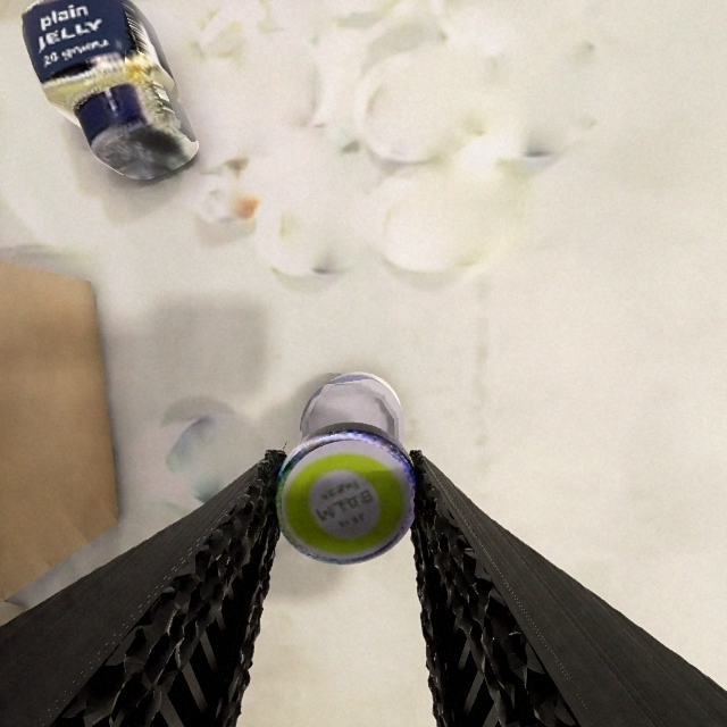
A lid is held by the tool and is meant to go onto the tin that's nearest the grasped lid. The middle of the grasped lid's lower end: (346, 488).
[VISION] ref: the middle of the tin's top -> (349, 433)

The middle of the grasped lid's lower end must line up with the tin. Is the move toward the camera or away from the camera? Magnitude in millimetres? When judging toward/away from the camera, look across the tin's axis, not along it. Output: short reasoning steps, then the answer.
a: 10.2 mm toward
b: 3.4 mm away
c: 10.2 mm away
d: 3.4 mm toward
Leading end at (346, 488), tin at (349, 433)
Gap along the axis ≈ 18.6 mm
Pushed straight on, it lands at (353, 463)
Its miss has a component of 27.9 px away from the camera
Scale that way ≈ 2.74 px/mm
Offset = 27.9 / 2.74 = 10.2 mm
Answer: a
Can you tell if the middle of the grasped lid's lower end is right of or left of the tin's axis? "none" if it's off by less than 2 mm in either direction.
Right
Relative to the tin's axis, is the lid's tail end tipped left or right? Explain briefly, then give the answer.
Leading end at (346, 488)
10 mm back along its center line: (345, 510)
If it were straight, that would be at (342, 506)
The difference has a component of 4.3 px right
At about 3.81 px/mm, that's 4.3 / 3.81 = 1.1 mm
Its tail end leans asin(1.1 / 10) = 6° that way, so its leading end points left
Answer: Right
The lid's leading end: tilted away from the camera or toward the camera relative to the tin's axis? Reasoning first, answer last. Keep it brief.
If it were straight, the lid would be seen about 27° from end-on
It's seen about 32° from end-on
Its tail end leans 32 - 27 = 5° away from the camera, so its leading end points toward the camera
Answer: Toward
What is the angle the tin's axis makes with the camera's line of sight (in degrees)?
18
